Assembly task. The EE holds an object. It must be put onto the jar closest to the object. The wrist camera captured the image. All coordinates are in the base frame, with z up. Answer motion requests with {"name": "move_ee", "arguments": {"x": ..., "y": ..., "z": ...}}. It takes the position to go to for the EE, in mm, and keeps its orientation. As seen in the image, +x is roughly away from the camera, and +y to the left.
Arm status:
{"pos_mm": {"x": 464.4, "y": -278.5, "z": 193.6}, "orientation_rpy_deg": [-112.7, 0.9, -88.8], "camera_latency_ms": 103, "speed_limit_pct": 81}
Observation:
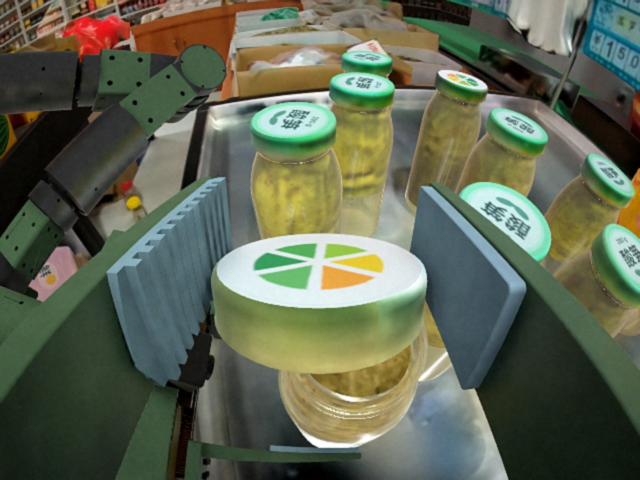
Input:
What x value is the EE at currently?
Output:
464.4 mm
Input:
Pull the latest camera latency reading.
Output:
103 ms
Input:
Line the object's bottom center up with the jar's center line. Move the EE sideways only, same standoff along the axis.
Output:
{"name": "move_ee", "arguments": {"x": 464.8, "y": -290.9, "z": 193.6}}
